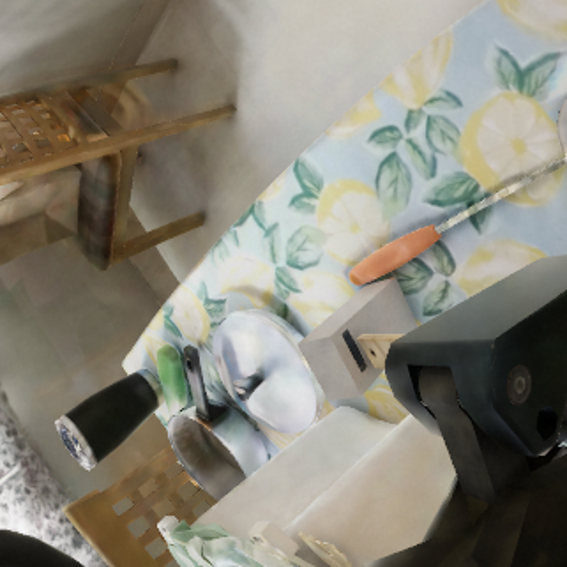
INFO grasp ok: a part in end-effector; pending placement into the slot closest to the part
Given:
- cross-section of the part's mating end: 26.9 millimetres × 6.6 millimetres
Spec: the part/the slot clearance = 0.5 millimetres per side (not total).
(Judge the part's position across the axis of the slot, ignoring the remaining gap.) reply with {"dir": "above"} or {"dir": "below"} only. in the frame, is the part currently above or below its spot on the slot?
{"dir": "below"}
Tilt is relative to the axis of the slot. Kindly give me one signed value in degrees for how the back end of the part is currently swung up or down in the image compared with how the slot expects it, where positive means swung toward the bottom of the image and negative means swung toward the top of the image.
+7°
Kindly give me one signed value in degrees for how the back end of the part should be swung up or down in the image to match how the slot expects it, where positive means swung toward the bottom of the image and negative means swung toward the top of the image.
-7°
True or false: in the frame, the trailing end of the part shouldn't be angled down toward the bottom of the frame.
True
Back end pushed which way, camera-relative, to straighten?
Away from the camera.
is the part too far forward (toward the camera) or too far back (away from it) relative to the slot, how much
too far back, 7.6 mm
